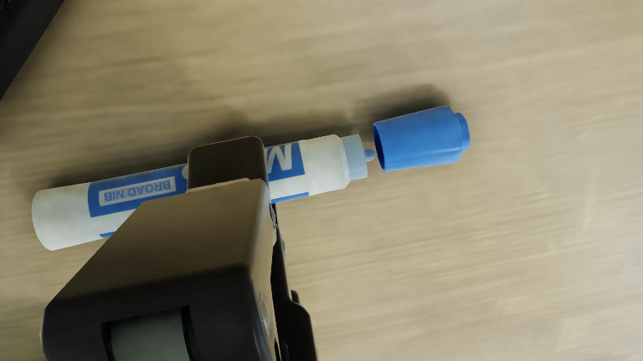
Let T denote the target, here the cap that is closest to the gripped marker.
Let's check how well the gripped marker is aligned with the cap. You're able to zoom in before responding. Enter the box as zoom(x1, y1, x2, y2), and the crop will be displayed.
zoom(270, 40, 450, 220)
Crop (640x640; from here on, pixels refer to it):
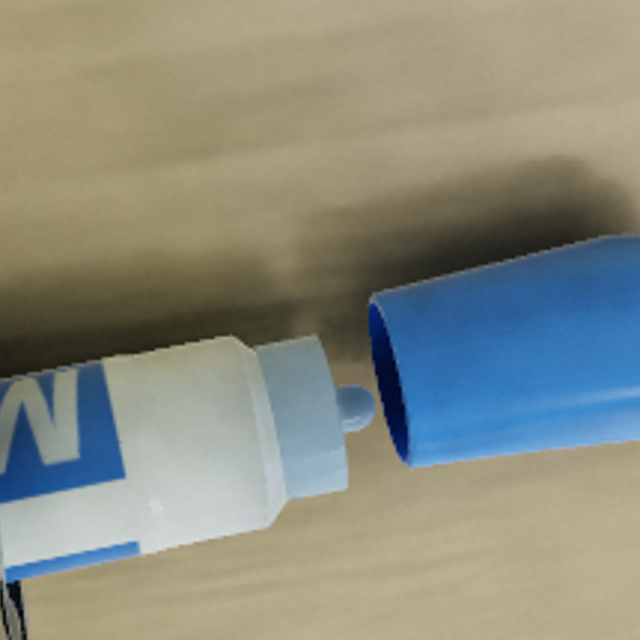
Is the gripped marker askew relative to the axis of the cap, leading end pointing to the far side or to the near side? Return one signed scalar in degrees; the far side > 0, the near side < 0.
-0.2
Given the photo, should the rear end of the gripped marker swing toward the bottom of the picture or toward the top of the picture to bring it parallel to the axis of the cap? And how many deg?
0.3 degrees down
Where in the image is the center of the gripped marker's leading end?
(375, 402)
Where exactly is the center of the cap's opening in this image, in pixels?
(388, 381)
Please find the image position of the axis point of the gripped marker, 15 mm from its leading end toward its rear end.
(206, 436)
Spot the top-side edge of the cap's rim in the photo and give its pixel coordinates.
(372, 301)
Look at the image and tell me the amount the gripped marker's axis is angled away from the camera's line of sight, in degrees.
82.2
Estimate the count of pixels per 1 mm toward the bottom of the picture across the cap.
11.5
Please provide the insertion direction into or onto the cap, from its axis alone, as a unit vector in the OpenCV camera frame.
[0.98, -0.20, 0.04]
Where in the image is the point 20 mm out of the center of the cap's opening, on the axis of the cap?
(164, 428)
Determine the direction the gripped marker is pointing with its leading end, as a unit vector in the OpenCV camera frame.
[0.98, -0.20, 0.04]
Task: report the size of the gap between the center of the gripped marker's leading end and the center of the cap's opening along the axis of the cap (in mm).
2
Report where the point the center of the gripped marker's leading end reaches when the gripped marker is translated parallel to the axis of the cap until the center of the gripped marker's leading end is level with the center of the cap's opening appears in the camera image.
(392, 399)
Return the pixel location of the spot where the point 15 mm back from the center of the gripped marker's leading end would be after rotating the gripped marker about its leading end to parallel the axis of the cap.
(207, 437)
